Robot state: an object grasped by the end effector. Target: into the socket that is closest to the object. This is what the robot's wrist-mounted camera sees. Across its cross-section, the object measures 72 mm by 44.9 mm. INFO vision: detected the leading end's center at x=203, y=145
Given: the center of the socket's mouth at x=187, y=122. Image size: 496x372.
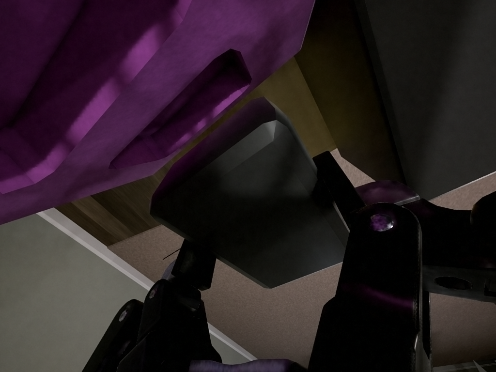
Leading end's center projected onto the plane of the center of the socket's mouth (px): x=183, y=117
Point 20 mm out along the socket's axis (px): x=212, y=156
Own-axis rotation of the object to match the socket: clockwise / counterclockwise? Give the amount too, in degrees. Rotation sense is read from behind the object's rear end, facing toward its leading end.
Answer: Clockwise, 1°
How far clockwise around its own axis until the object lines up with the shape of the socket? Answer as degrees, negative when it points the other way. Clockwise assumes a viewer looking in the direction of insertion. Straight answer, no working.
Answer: +1
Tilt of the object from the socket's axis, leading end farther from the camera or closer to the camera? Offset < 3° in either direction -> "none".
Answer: Closer
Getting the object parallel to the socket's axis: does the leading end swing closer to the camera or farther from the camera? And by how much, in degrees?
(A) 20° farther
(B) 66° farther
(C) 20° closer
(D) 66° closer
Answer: A
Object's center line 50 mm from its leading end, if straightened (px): x=264, y=228
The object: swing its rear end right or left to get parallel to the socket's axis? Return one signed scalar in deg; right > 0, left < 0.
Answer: -8
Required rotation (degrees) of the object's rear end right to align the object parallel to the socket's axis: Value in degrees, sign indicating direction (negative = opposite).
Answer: -8
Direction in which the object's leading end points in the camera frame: [-0.59, -0.64, -0.49]
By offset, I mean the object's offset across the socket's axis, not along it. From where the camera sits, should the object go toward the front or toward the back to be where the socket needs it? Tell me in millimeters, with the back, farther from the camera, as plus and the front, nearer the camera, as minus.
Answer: +7.3 mm
